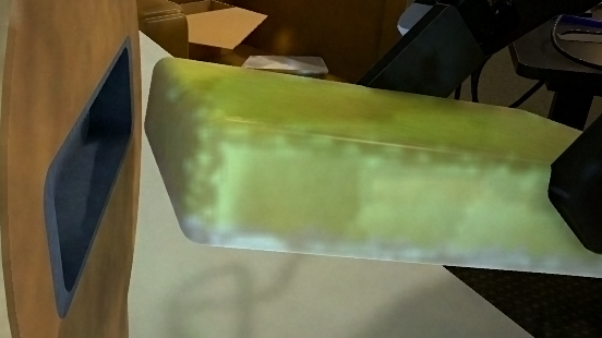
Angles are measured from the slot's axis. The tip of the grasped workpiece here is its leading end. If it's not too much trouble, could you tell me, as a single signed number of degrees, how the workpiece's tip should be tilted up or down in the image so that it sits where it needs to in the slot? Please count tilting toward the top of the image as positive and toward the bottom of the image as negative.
-5°
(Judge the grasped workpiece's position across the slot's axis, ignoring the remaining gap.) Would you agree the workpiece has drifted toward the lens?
No
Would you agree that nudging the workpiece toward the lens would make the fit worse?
No
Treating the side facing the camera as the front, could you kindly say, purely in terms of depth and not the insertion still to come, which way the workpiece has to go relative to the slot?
Toward the front
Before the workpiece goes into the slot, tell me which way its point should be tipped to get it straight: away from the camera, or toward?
Away
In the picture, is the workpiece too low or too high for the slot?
It's too high in the picture.
